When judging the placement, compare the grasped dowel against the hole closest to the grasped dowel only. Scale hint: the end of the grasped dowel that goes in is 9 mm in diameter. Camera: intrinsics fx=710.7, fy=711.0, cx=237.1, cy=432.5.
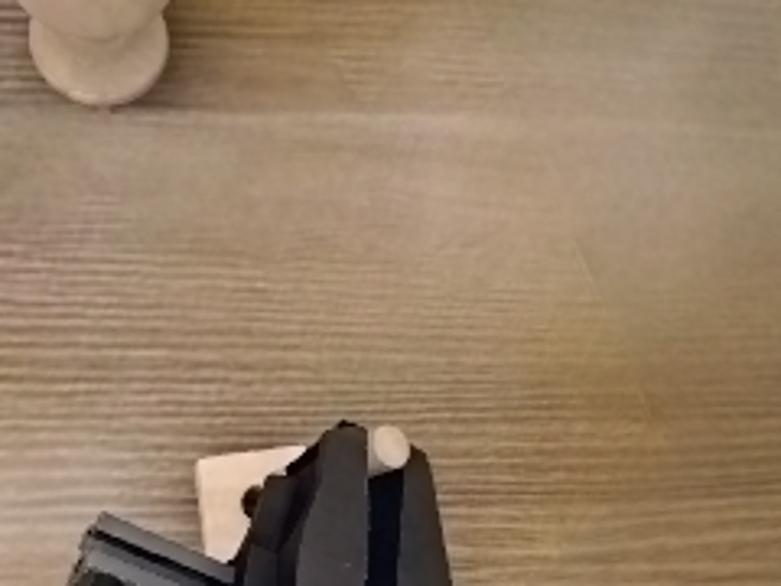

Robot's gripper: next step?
Tilt the grasped dowel's rear end 18.5° left and 6.4° down in the image, pivoting on its leading end. Move the grasped dowel 3.5 mm left and 3.5 mm down in the image. Then push it straight in.
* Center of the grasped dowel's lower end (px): x=275, y=488
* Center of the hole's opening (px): x=260, y=503
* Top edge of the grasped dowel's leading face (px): x=274, y=471
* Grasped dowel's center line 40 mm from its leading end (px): x=364, y=453
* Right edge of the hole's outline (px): x=278, y=503
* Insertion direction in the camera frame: [-0.11, 0.16, 0.98]
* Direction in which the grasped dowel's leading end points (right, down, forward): [-0.42, 0.25, 0.87]
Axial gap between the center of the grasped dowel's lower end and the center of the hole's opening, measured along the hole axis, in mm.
Can't tell exactly when looking along the axis: probably 0 to 17 mm. A side view would help.
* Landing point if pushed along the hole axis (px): x=273, y=489
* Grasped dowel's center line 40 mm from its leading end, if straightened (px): x=308, y=473
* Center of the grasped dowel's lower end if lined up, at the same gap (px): x=262, y=501
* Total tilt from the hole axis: 19.6°
